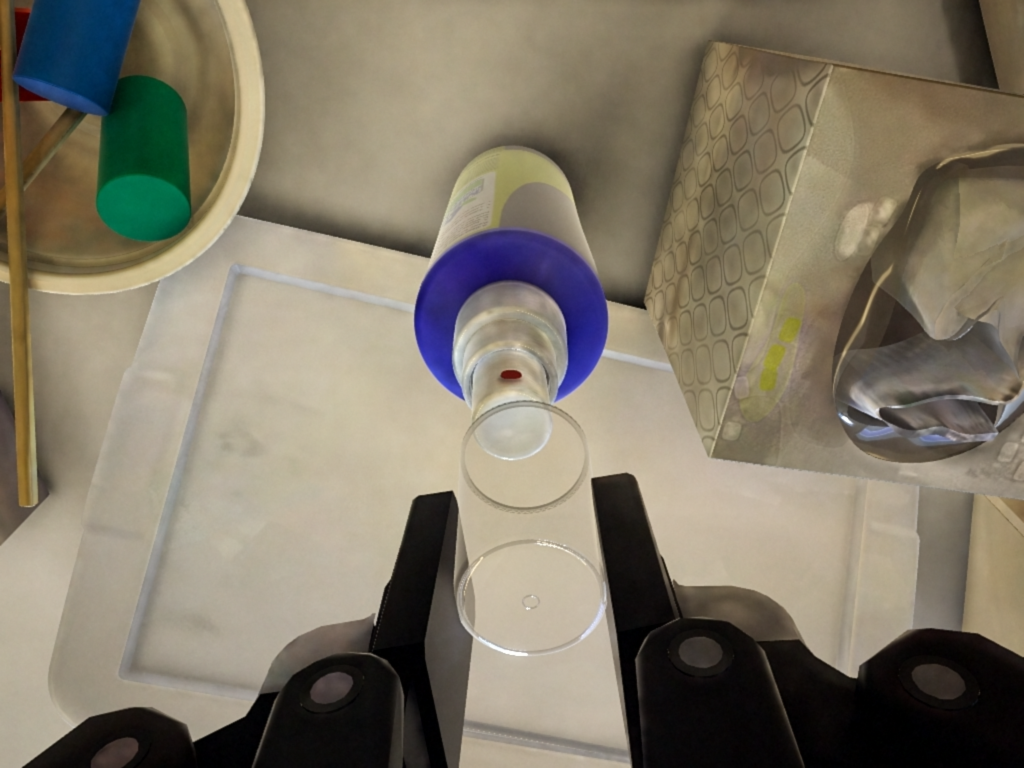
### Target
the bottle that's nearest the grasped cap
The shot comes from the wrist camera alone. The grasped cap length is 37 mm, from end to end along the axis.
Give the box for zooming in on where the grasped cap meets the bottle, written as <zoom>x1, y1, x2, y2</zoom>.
<zoom>300, 270, 710, 680</zoom>
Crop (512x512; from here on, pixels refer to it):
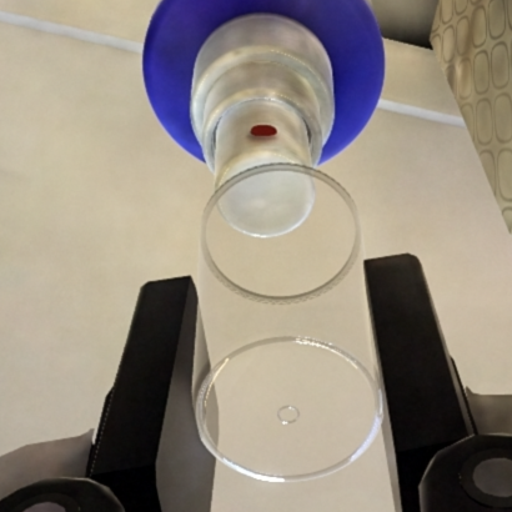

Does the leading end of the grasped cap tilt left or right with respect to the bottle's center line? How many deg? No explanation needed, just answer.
0.6 degrees left

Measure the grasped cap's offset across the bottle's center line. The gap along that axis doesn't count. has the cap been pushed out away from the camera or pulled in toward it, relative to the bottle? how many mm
pulled in toward the camera, 2.1 mm

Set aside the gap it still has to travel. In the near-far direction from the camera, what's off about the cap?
It's too near the camera.
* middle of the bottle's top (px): [264, 196]
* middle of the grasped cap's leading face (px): [280, 234]
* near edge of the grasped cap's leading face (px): [280, 162]
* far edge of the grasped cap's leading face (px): [280, 301]
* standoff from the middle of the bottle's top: 14.8 mm
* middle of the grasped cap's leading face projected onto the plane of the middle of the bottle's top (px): [279, 184]
